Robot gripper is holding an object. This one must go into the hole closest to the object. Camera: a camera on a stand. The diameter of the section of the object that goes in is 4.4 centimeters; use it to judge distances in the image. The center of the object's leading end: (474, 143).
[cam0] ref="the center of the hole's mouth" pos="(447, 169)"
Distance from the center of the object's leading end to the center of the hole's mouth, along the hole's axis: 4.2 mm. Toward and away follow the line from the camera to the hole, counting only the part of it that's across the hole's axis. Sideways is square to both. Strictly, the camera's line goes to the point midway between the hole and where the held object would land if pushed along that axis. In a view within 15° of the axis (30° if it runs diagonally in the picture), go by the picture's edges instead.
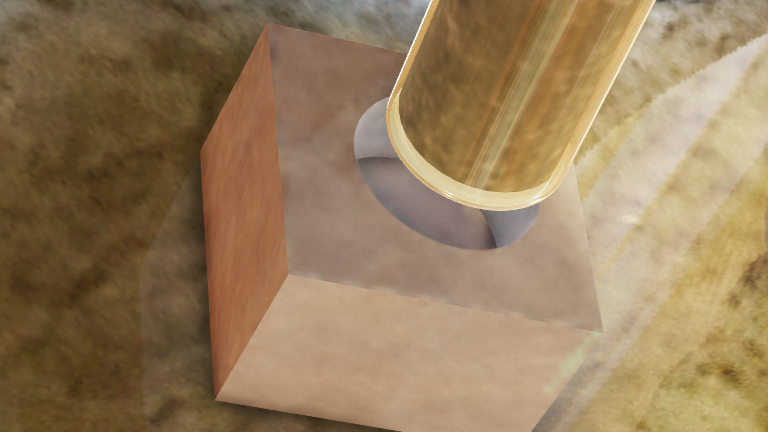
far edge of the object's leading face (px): (507, 90)
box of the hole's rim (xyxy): [354, 93, 539, 249]
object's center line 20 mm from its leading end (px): (502, 84)
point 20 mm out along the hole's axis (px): (483, 113)
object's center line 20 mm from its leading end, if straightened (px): (510, 86)
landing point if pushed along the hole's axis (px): (466, 155)
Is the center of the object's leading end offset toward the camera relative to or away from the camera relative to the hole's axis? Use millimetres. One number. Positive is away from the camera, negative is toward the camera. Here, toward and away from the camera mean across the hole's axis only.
7.8
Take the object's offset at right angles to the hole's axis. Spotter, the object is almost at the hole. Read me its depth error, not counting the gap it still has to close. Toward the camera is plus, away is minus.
-7.8 mm
